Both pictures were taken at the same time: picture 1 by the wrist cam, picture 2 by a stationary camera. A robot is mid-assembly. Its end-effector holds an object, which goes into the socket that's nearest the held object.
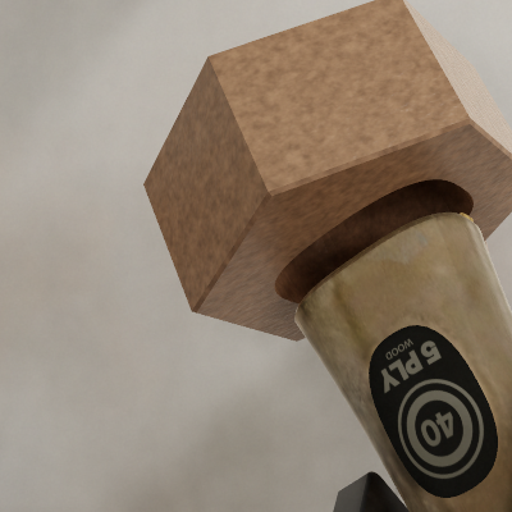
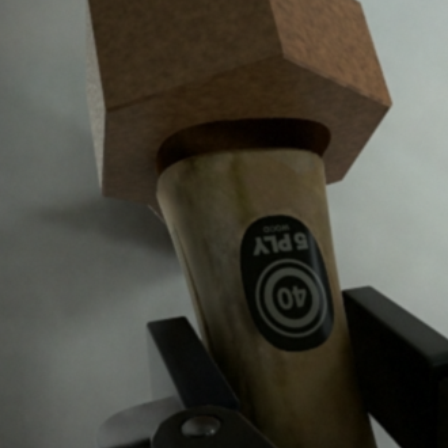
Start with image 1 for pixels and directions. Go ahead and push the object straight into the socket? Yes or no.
No. Shift the object 3.1 mm toward the camera. Then push it straight in.
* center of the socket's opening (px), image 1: (372, 245)
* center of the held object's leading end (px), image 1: (383, 267)
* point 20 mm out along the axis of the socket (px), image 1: (422, 348)
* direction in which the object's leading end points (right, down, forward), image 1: [-0.40, -0.82, 0.41]
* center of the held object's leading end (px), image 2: (241, 172)
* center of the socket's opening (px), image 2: (246, 152)
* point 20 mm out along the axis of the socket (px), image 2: (266, 241)
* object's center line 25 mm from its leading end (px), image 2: (264, 286)
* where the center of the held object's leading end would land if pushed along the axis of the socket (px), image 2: (238, 160)
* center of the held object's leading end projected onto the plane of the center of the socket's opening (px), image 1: (376, 252)
